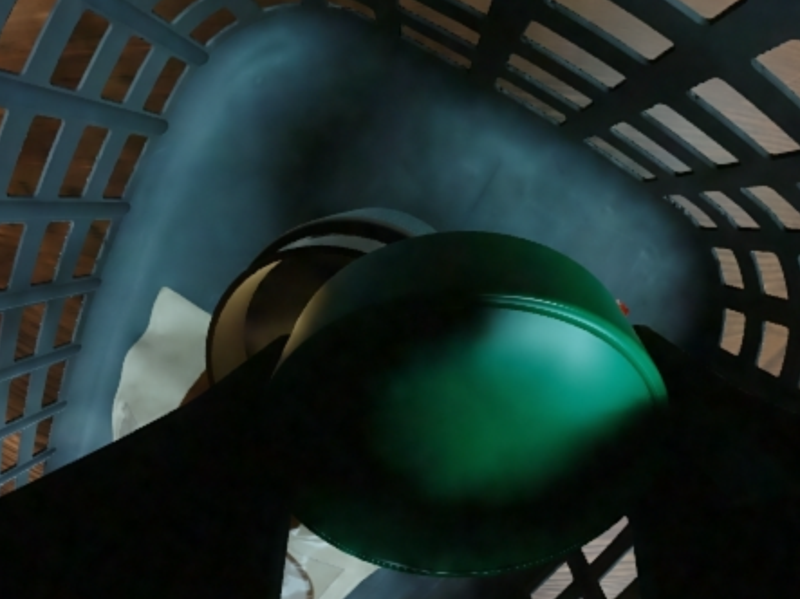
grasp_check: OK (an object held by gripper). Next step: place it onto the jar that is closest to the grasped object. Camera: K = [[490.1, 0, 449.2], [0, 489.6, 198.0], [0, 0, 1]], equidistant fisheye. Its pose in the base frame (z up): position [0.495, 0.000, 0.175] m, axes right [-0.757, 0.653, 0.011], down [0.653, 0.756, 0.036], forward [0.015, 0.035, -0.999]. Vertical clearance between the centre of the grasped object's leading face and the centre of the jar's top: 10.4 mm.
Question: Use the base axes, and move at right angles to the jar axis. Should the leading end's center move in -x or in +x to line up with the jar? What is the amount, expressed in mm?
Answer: 22.2 mm +x
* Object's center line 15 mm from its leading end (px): [465, 453]
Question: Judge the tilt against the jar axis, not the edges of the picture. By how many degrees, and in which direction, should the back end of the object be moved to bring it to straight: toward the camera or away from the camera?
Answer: 13°, toward the camera
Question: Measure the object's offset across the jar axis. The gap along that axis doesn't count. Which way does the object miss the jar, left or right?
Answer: right
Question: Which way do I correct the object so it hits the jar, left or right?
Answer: left
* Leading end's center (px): [462, 397]
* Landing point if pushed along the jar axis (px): [460, 376]
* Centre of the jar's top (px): [329, 381]
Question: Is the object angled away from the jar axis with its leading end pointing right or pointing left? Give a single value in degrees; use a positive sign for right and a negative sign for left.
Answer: -3
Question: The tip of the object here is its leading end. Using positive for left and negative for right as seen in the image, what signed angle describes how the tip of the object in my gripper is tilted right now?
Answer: 3°
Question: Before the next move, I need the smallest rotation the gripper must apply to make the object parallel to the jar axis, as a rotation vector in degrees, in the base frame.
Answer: [10, -9, 0]
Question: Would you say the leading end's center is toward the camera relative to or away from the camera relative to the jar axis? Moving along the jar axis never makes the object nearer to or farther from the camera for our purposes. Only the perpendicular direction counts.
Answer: Toward
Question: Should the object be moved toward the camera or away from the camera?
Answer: away from the camera
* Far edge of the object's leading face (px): [421, 503]
